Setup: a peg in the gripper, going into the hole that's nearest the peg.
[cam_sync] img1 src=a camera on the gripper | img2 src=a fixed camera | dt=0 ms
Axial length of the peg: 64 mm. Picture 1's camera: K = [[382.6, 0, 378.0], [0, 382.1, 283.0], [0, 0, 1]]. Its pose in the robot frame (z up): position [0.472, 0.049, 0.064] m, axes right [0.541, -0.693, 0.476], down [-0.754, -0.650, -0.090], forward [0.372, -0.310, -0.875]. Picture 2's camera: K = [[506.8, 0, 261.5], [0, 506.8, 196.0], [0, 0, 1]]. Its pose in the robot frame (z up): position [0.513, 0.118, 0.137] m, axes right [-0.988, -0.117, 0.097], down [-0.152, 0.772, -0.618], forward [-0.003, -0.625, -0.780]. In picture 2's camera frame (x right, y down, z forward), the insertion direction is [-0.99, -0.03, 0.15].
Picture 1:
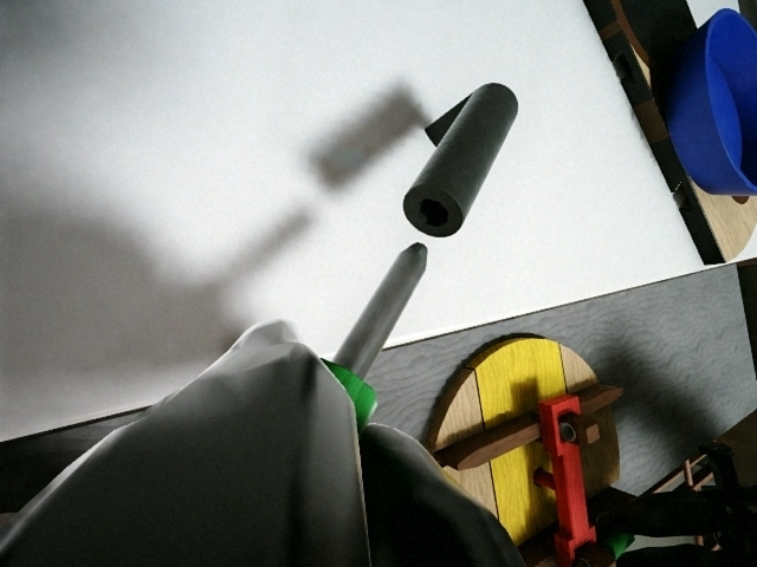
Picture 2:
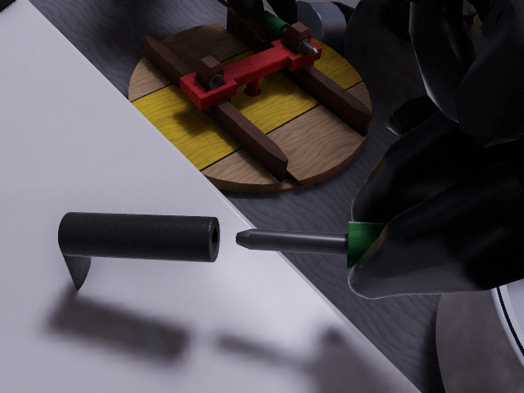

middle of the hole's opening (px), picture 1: (431, 213)
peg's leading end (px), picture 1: (420, 247)
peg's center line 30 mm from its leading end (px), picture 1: (362, 345)
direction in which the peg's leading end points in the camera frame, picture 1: [0.45, -0.71, 0.54]
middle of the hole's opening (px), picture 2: (214, 239)
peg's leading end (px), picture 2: (236, 238)
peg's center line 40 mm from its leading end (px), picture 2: (351, 244)
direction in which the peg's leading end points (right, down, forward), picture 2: [-0.99, -0.04, 0.16]
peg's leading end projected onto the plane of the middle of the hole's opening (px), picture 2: (218, 237)
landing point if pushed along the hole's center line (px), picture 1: (430, 230)
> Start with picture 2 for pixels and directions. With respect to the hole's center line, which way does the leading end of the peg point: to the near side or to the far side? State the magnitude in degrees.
0°
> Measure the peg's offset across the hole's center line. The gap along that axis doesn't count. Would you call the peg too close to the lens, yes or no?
No
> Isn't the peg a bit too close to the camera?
No
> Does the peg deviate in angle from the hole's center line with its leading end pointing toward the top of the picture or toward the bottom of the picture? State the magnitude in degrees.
up, 1°
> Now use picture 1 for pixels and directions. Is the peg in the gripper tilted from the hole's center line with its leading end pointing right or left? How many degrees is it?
right, 1°
